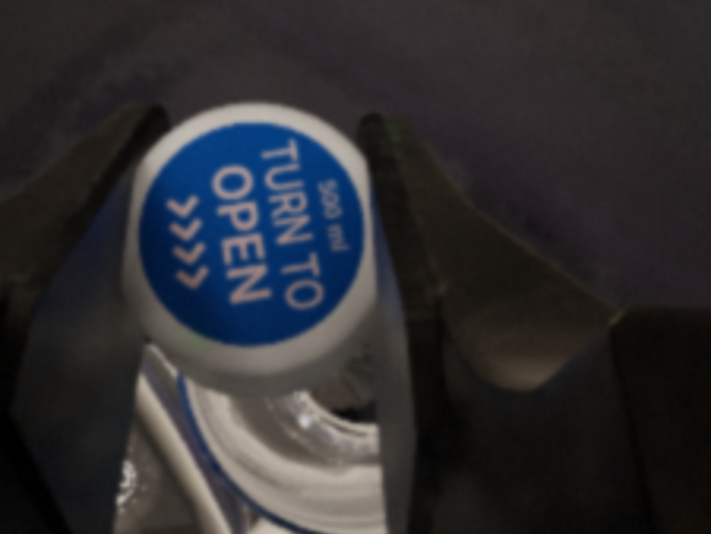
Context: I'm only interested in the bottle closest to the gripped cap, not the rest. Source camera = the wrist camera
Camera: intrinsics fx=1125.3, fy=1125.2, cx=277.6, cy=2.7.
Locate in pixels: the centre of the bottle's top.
[376, 343]

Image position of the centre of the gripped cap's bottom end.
[259, 264]

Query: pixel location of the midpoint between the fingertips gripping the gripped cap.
[260, 97]

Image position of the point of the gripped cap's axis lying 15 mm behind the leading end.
[252, 233]

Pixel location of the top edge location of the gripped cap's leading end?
[260, 141]

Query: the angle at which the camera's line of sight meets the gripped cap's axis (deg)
13.0°

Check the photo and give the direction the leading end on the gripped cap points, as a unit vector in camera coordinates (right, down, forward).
[0.04, 0.43, 0.90]

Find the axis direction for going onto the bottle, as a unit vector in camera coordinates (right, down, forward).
[0.01, 0.30, 0.95]

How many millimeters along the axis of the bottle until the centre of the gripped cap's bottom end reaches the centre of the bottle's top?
Unclear when looking along the axis: roughly 0 to 14 mm. A side view would help.

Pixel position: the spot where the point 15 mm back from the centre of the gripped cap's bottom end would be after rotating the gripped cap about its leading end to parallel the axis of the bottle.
[255, 252]

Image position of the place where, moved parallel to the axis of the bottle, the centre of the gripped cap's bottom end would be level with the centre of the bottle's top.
[261, 271]

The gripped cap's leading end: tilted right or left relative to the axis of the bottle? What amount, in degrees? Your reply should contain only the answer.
Right, 1.3°

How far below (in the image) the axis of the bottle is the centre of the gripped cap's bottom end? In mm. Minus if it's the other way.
-9.1

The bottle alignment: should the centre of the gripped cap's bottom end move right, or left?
Right

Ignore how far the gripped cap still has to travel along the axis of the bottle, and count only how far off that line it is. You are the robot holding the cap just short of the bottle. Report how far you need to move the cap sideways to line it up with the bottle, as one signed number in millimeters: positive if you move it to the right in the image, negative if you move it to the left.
+14.7 mm

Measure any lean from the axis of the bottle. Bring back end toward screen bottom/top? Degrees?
Toward screen bottom, 8.0°
